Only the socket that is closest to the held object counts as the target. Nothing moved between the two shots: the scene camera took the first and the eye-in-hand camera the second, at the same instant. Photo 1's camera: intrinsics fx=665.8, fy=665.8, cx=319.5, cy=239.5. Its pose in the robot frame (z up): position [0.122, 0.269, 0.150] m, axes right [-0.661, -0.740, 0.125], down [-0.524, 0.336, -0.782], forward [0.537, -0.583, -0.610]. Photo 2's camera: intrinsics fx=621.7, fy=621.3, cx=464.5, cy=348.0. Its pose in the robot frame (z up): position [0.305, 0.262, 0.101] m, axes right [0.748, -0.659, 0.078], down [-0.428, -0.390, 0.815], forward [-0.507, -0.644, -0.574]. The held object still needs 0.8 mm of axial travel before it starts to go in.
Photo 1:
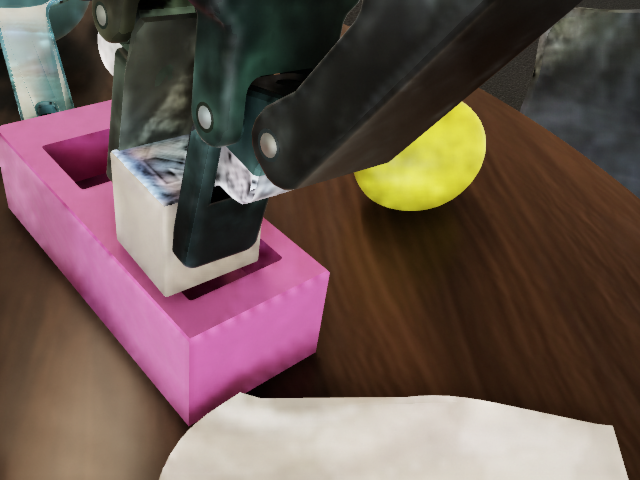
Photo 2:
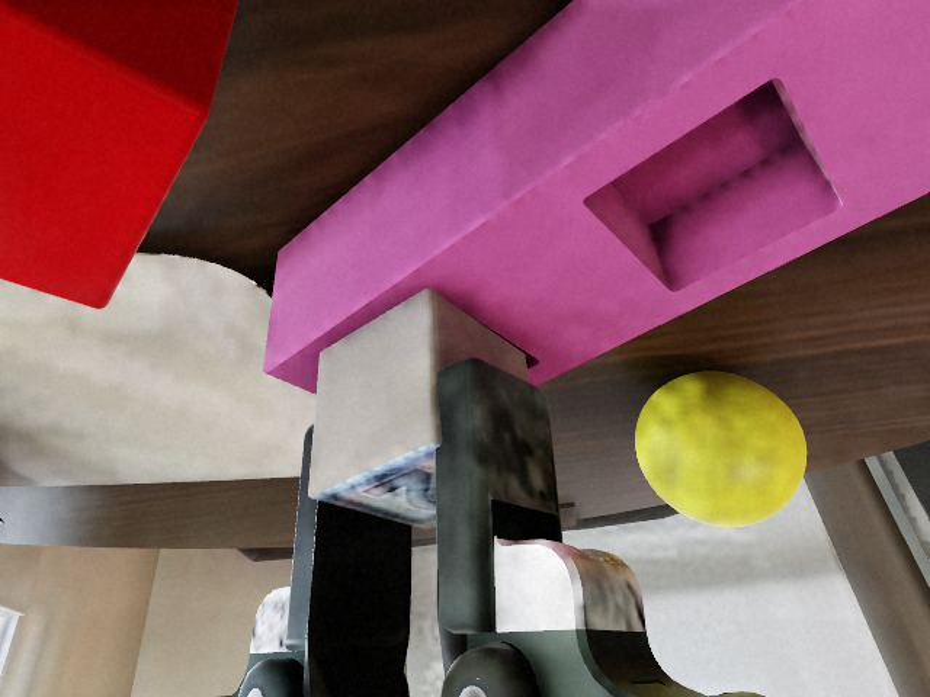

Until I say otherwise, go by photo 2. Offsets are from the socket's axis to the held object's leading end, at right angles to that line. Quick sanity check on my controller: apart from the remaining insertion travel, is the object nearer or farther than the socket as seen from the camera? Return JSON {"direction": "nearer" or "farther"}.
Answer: {"direction": "nearer"}

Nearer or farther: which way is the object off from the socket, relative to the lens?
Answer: Nearer

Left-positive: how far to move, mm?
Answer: -2 mm

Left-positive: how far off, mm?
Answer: 2 mm

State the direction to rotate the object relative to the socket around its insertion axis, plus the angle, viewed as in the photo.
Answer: counterclockwise, 2.1°

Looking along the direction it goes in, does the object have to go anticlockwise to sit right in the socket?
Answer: Yes

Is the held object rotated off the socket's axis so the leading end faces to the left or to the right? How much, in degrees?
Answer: left, 0.2 degrees

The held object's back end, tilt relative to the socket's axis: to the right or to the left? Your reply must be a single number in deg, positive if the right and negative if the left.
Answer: +0.2
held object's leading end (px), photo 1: [187, 250]
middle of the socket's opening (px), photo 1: [208, 249]
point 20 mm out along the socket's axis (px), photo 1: [210, 189]
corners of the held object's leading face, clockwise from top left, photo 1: [114, 240], [206, 210], [260, 261], [165, 299]
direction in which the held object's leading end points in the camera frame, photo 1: [-0.14, 0.78, 0.61]
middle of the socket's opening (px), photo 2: [437, 363]
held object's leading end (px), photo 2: [424, 351]
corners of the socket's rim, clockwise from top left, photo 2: [329, 364], [437, 294], [541, 361], [438, 415]
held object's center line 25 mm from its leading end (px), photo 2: [431, 476]
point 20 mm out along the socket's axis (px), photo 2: [443, 456]
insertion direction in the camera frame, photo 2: [-0.08, -0.82, 0.57]
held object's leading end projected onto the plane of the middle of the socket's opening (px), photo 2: [424, 348]
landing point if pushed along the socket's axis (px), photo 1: [187, 253]
